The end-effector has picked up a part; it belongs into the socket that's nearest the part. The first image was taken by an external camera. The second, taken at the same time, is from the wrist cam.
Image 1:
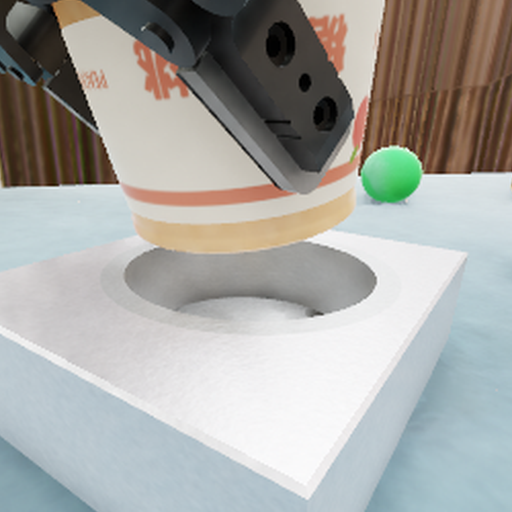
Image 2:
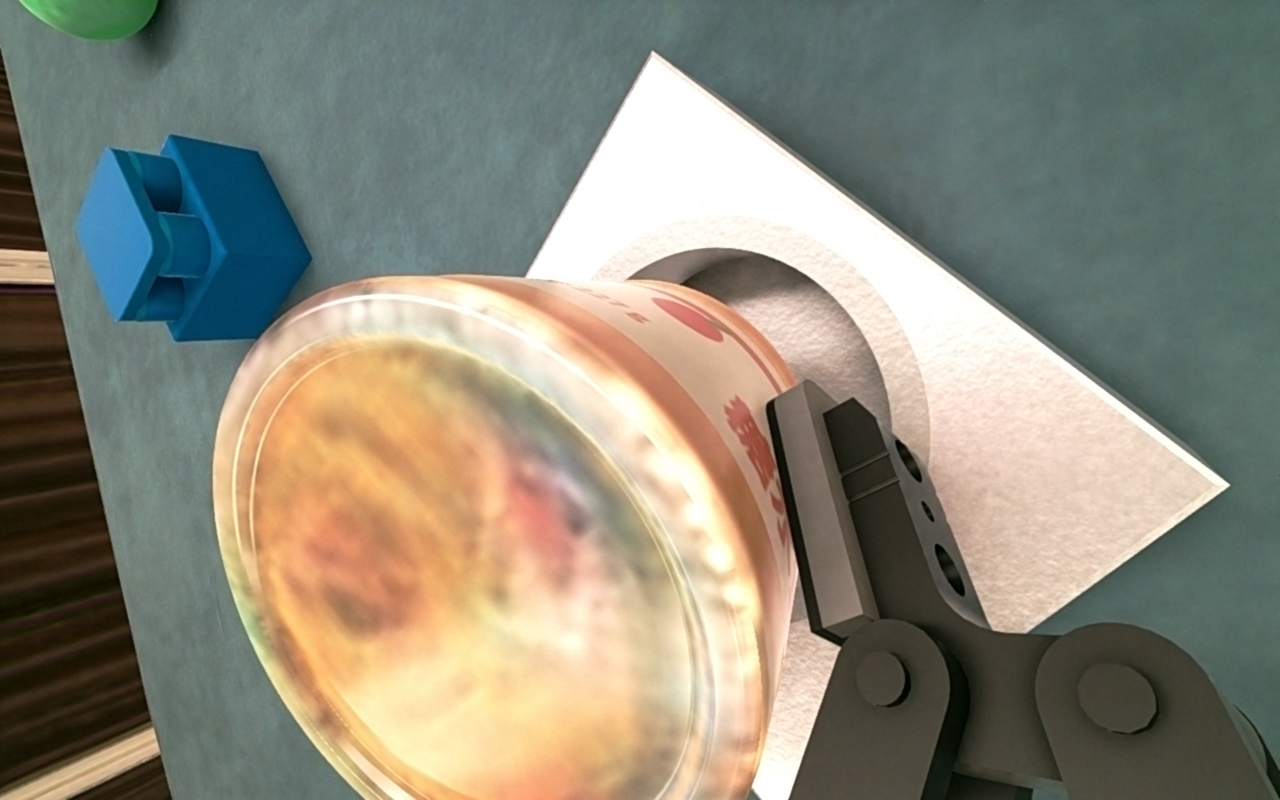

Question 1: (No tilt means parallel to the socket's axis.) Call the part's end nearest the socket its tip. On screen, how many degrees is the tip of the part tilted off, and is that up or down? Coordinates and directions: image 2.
10°, up
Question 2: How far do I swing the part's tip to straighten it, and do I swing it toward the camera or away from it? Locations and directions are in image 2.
3°, toward the camera
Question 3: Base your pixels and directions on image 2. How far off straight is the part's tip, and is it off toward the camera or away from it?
3°, away from the camera
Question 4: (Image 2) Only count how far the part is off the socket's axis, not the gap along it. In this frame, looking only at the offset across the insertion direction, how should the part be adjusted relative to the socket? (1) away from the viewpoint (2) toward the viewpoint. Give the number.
2
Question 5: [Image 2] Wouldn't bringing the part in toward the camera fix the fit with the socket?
Yes
